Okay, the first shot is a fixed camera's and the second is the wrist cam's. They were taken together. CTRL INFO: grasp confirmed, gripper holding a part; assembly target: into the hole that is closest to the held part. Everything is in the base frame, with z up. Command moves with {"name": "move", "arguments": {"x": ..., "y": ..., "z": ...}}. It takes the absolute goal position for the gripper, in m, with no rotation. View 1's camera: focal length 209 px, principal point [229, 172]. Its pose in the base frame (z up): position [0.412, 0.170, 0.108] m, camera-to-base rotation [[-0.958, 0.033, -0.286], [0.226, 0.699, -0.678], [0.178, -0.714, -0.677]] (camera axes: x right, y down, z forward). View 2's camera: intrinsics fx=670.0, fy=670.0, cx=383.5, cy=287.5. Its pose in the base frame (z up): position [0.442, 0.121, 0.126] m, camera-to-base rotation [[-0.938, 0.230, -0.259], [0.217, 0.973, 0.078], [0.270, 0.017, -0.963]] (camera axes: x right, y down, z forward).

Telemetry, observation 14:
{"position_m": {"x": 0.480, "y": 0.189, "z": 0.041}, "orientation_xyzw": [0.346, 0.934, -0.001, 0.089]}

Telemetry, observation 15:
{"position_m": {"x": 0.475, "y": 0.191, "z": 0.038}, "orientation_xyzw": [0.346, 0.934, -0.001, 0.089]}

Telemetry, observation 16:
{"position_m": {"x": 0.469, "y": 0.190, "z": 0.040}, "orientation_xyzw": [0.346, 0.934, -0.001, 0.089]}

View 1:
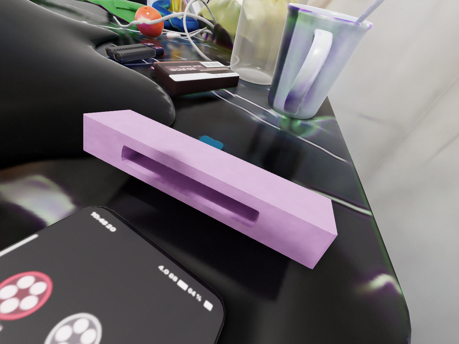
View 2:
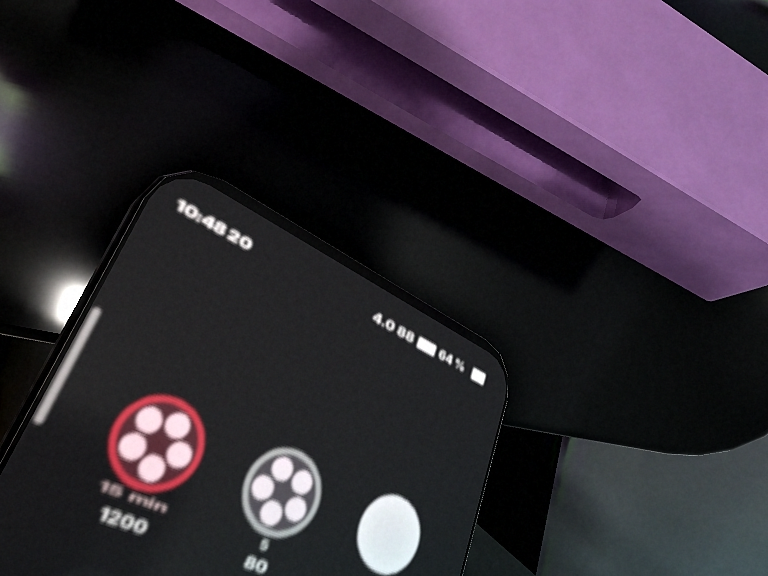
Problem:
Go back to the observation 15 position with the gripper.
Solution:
{"name": "move", "arguments": {"x": 0.475, "y": 0.191, "z": 0.038}}
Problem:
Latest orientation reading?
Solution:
[0.346, 0.934, -0.001, 0.089]
